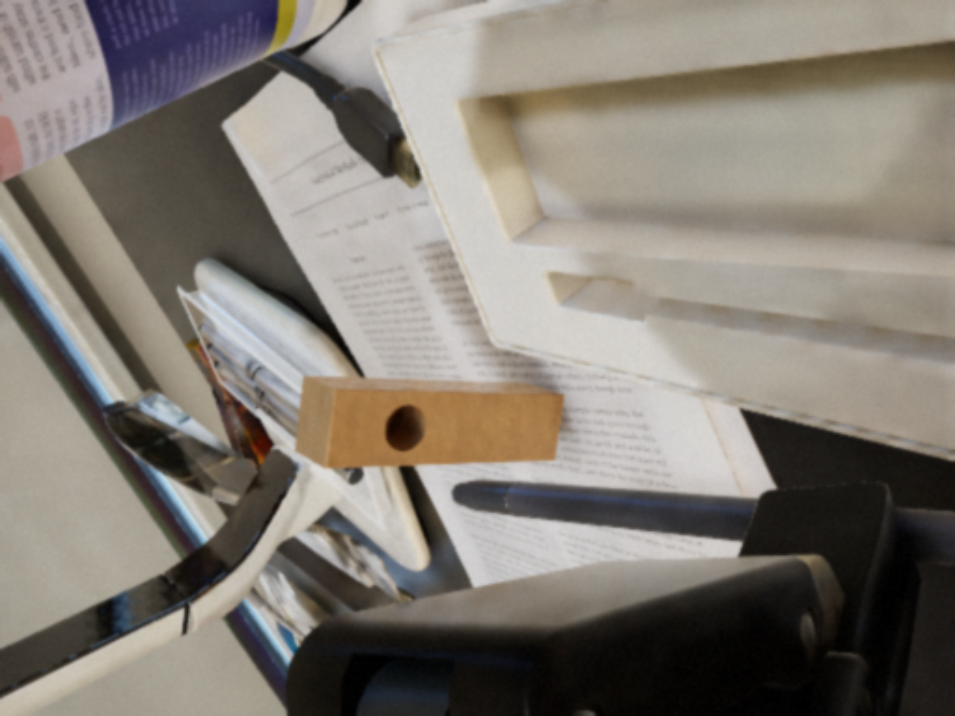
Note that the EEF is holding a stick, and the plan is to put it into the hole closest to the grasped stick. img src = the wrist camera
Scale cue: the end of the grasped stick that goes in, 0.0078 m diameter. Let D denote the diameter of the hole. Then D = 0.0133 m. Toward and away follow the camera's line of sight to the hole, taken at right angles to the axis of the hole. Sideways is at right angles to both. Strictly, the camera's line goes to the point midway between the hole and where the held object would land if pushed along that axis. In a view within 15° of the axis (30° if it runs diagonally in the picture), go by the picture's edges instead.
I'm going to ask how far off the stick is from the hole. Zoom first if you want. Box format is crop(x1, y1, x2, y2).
crop(340, 360, 540, 560)
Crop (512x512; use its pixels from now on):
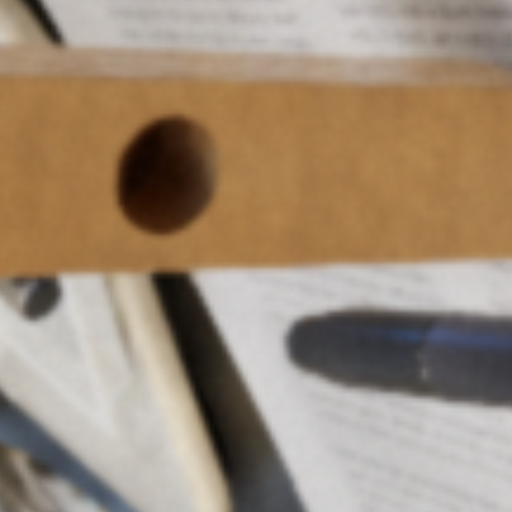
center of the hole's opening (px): (168,175)
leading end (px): (298,342)
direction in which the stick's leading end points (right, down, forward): [-0.68, 0.05, 0.73]
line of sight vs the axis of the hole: 35°
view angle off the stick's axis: 42°
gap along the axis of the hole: 29.8 mm
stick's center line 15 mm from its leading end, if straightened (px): (388,388)
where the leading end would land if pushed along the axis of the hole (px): (144,264)

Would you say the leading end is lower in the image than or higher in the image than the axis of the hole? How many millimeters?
lower, 9.8 mm

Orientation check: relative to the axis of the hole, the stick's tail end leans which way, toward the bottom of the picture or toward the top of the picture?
up

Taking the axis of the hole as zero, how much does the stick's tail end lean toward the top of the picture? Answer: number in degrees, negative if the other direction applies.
14
